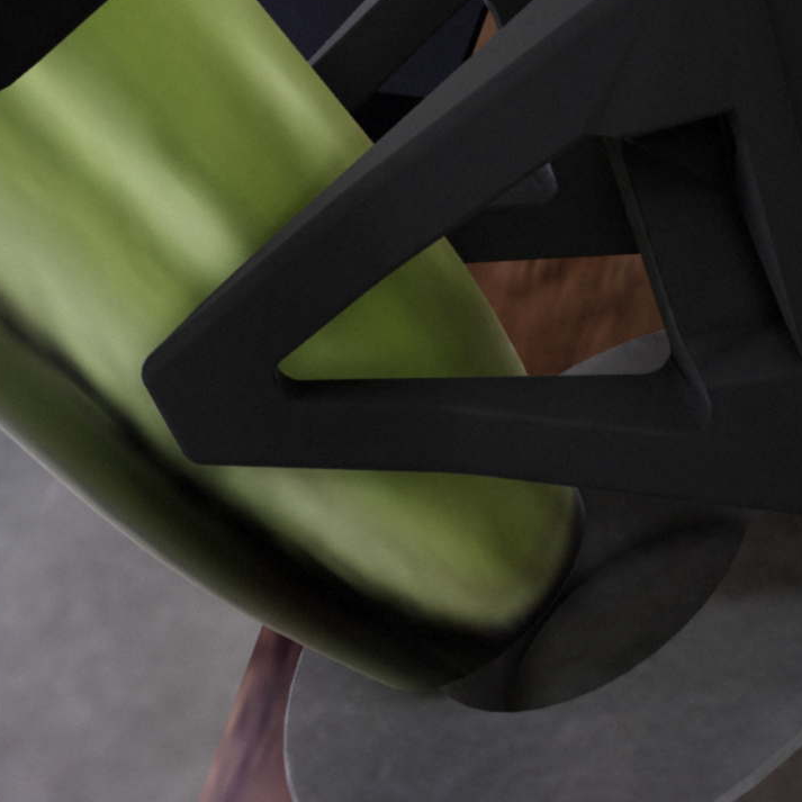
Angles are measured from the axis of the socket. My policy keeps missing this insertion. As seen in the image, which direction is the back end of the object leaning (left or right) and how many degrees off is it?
Left, 3.4 degrees
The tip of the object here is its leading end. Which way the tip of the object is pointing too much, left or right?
It points too much to the right.
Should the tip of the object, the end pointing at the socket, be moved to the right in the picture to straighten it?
No
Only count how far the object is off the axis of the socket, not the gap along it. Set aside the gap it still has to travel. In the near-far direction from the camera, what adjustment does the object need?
Move it nearer the camera.
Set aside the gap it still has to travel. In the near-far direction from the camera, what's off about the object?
It's too far from the camera.
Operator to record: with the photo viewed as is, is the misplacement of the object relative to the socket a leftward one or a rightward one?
Leftward
